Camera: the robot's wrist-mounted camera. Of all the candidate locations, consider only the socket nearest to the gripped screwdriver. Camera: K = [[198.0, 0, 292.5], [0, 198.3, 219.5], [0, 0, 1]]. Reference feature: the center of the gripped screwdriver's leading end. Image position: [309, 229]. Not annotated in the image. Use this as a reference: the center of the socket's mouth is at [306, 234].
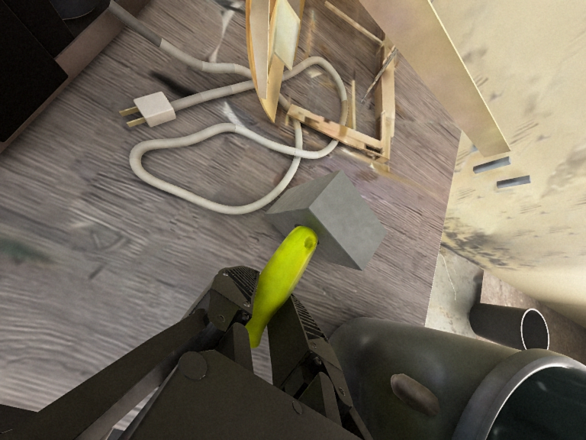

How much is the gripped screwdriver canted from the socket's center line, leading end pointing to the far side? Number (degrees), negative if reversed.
-2
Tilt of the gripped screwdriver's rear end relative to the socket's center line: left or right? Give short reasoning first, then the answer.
Leading end at [309, 229]
50 mm back along its center line: [274, 285]
If it were straight, that would be at [268, 280]
The difference has a component of 7.7 px right
At about 1.41 px/mm, that's 7.7 / 1.41 = 5.5 mm
Its rear end leans asin(5.5 / 50) = 6° that way, so its leading end points left
Answer: Right
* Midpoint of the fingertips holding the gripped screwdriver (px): [263, 295]
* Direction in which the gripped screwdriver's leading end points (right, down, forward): [0.54, -0.79, 0.31]
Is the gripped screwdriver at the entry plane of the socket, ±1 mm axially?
Yes
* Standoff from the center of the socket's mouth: 0.7 mm
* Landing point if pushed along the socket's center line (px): [310, 229]
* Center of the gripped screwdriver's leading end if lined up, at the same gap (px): [306, 235]
